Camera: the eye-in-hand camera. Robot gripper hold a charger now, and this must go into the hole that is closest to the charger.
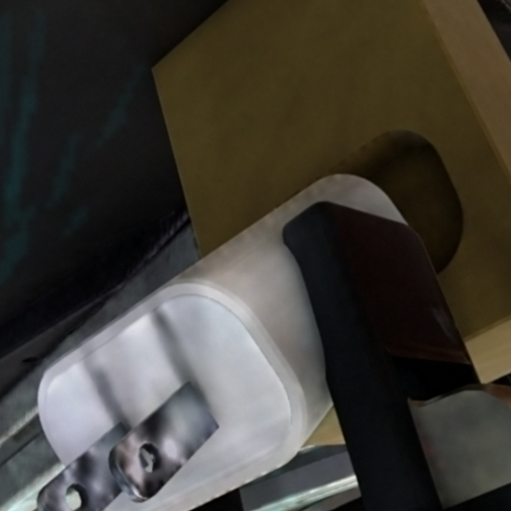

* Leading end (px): (313, 271)
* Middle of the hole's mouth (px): (351, 235)
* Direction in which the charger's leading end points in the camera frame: [0.46, -0.21, 0.86]
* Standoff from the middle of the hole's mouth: 11.7 mm
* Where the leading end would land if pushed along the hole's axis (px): (354, 278)
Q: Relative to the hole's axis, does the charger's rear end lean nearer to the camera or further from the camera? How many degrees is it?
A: Nearer, 18.4°
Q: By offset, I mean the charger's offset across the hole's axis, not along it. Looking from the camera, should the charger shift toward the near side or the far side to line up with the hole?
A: Far side
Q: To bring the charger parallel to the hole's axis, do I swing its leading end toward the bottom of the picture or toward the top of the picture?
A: Down
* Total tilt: 29.7°
